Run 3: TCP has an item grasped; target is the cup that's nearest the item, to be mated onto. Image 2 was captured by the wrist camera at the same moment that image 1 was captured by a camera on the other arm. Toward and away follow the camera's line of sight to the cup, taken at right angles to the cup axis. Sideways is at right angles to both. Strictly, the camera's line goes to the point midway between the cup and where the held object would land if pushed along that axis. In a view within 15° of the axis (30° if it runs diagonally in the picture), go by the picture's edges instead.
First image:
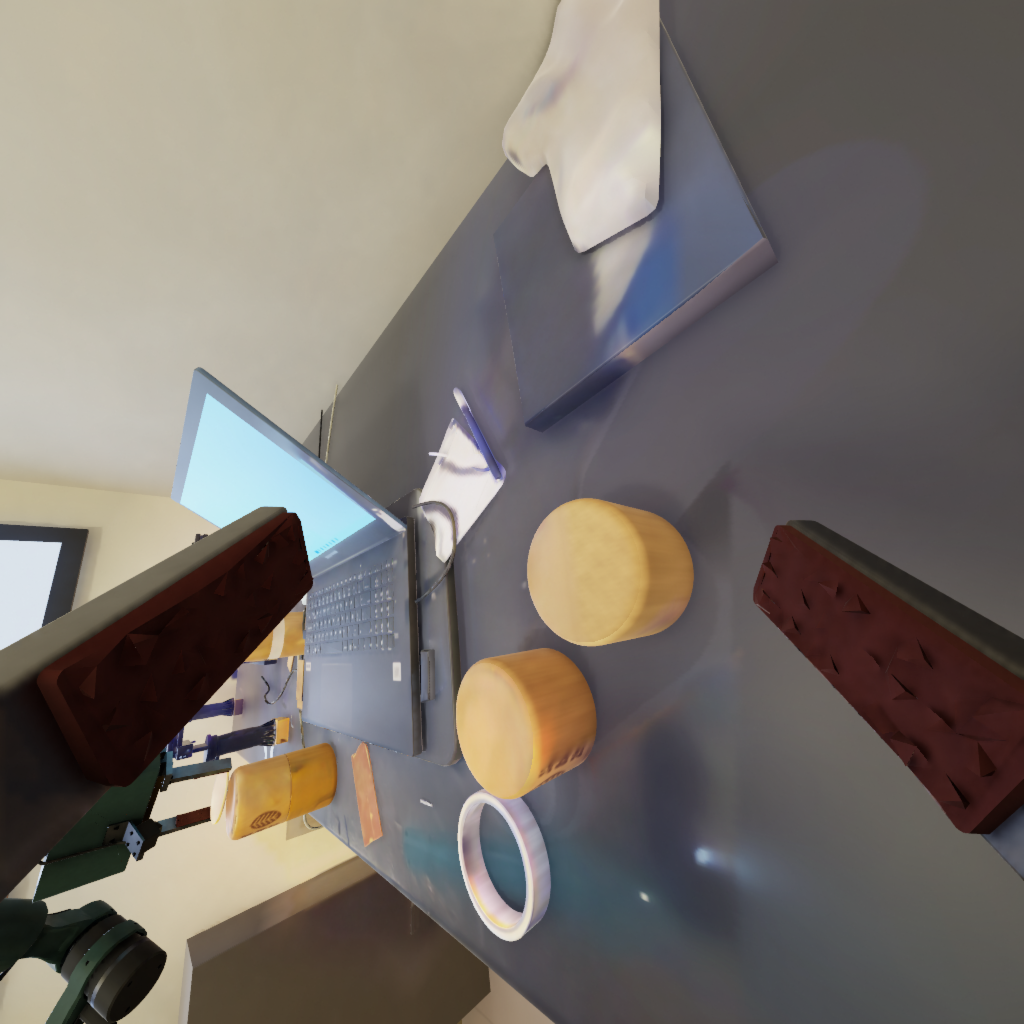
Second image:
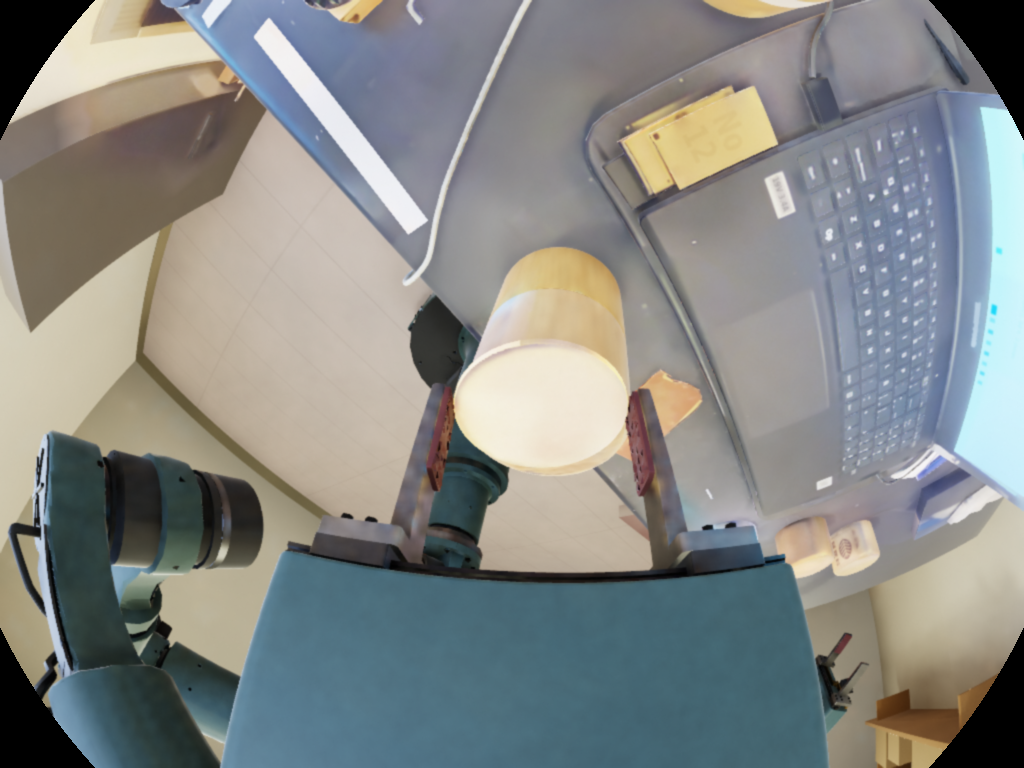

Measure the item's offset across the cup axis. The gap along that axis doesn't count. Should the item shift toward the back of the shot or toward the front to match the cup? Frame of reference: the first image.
Toward the front
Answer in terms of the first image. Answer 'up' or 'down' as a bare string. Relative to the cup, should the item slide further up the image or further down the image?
down
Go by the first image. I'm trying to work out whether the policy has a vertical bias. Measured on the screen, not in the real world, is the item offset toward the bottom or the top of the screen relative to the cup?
Top
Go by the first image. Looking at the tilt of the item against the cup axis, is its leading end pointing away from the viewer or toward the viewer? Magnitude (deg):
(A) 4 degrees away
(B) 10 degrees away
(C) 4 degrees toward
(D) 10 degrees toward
A
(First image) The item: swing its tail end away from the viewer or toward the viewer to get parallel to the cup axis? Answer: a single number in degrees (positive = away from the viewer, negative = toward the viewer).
4
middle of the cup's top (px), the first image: (230, 804)
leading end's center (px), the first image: (220, 791)
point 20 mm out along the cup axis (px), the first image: (211, 810)
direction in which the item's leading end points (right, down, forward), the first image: [0.71, 0.23, 0.67]
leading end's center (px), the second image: (540, 410)
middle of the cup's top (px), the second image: (542, 433)
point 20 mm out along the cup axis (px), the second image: (537, 466)
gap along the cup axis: 9 mm
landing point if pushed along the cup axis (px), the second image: (543, 395)
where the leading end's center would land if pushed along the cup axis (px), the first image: (228, 789)
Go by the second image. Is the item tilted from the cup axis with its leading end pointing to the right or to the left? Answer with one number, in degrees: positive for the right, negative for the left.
-6
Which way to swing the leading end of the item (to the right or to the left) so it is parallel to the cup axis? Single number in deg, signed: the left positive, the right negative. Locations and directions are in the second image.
-6
